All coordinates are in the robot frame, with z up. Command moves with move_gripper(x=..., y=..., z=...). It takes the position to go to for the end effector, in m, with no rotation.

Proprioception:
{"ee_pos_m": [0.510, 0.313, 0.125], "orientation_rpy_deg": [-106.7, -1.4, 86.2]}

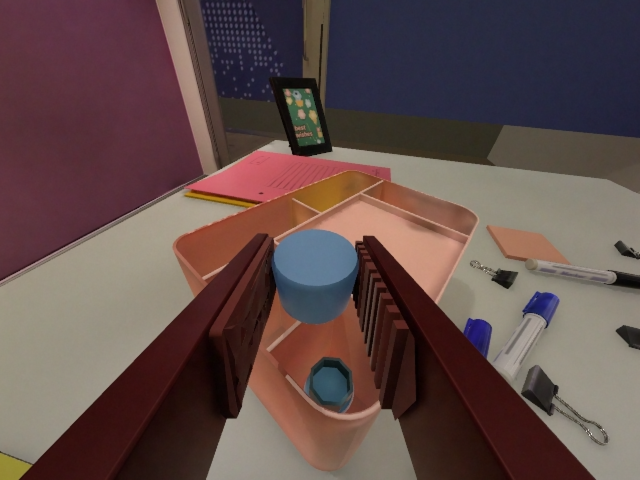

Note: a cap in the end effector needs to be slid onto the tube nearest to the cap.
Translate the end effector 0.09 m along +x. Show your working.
Now at [0.510, 0.313, 0.125]
Move by [0.090, 0.000, 0.000]
x: 0.510 + 0.090 = 0.600
y: 0.313 + 0.000 = 0.313
z: 0.125 + 0.000 = 0.125
Final answer: move_gripper(x=0.600, y=0.313, z=0.125)
